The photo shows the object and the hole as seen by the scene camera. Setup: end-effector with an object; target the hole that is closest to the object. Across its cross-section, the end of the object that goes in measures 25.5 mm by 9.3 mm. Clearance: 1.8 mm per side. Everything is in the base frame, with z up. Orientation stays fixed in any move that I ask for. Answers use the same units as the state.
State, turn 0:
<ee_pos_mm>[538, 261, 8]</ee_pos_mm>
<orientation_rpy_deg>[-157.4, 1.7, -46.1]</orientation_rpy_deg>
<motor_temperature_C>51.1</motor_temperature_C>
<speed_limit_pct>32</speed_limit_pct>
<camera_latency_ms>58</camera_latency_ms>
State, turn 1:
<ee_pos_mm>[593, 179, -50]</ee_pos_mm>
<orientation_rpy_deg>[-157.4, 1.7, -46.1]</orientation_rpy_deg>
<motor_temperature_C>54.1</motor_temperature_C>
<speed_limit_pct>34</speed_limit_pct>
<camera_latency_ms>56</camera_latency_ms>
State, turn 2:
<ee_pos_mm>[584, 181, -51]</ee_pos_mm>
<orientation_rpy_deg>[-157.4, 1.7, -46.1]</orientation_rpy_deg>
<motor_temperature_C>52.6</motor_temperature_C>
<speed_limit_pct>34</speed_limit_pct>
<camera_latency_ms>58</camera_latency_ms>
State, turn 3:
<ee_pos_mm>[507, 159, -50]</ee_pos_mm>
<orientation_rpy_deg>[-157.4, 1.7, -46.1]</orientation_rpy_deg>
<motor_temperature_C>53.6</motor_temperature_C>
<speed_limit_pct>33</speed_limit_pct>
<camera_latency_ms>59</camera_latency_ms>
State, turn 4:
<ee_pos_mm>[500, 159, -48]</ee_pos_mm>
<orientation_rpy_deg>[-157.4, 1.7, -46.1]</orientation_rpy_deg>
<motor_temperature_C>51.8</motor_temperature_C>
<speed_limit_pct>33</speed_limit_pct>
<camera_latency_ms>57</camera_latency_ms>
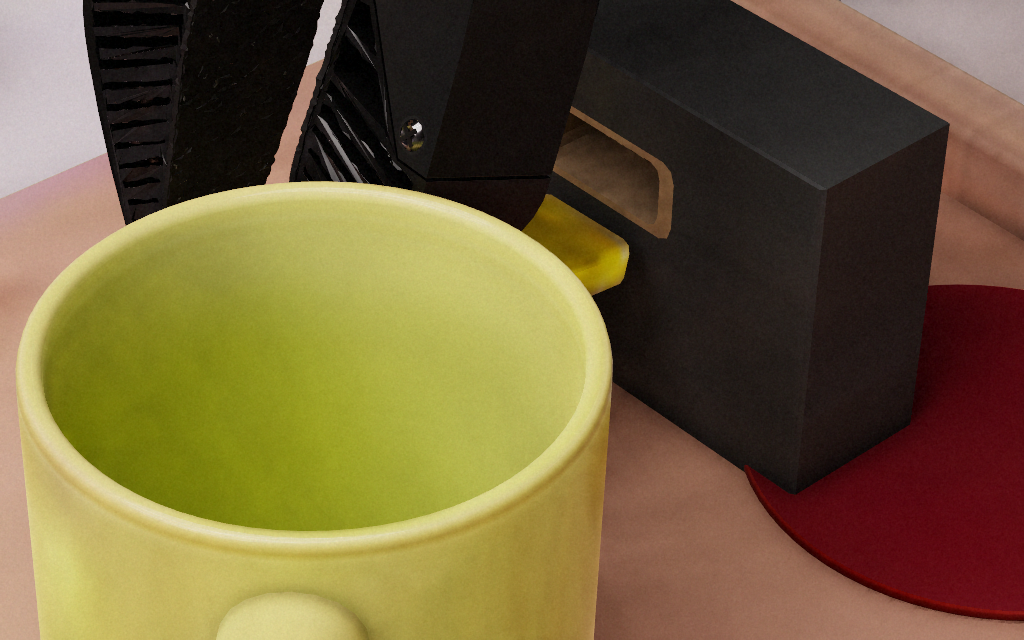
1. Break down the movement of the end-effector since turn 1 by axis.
[-93, -20, 2]

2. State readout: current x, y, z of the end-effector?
[500, 159, -48]
